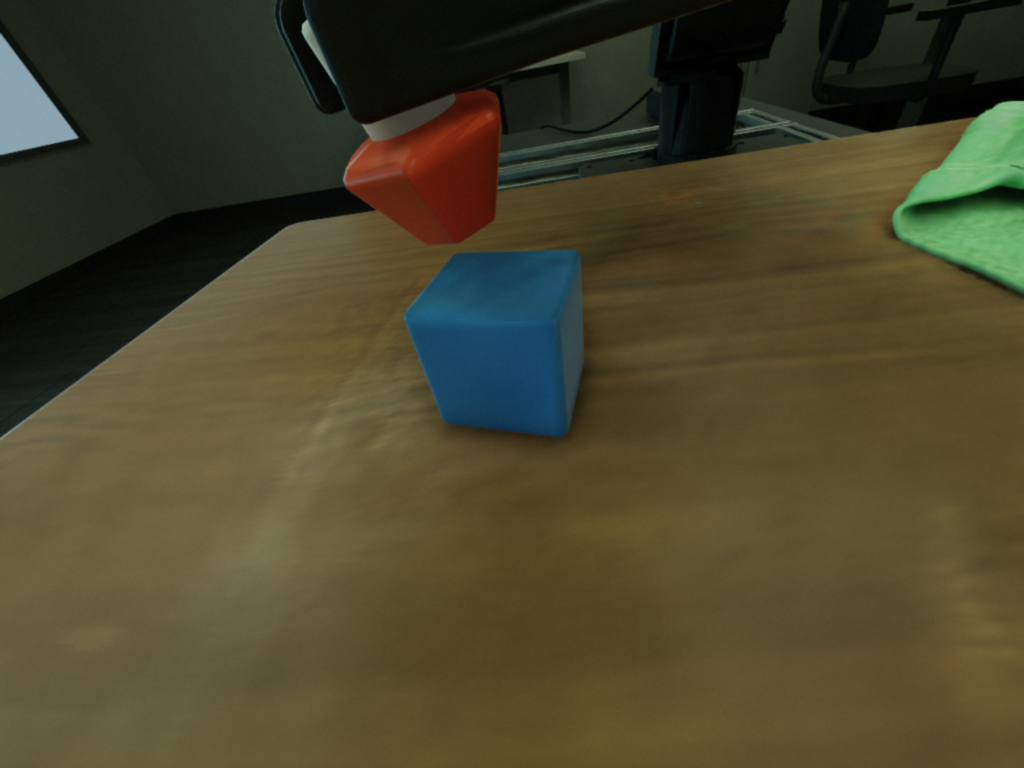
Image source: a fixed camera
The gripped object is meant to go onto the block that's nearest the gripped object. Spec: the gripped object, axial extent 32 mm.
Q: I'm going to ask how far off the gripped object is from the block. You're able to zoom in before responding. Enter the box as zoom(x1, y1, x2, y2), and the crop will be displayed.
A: zoom(210, 0, 640, 430)
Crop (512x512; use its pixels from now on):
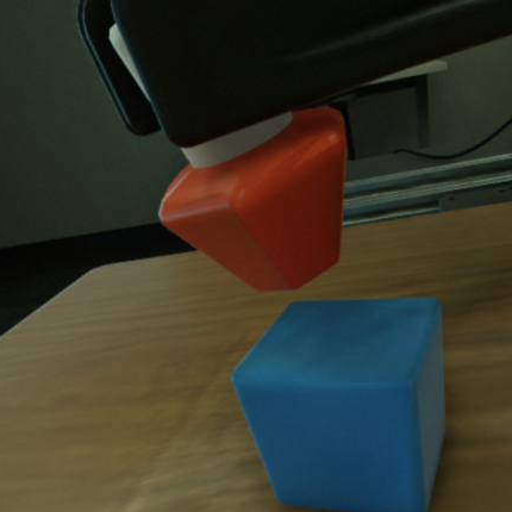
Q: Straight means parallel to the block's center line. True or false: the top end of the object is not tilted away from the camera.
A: True
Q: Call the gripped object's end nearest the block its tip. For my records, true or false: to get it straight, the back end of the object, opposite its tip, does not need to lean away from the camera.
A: False
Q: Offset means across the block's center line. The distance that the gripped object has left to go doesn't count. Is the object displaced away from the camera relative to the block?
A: Yes
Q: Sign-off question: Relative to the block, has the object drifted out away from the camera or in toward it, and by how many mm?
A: Out away from the camera, 2 mm
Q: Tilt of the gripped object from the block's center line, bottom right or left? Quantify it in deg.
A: 11° right
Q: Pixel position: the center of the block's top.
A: (339, 331)
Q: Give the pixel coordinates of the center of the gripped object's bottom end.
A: (299, 266)
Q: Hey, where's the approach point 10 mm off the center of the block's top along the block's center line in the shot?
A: (327, 272)
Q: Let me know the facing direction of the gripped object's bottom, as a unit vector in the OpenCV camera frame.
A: [0.33, 0.63, 0.71]
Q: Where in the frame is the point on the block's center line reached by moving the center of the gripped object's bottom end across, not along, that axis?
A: (326, 264)
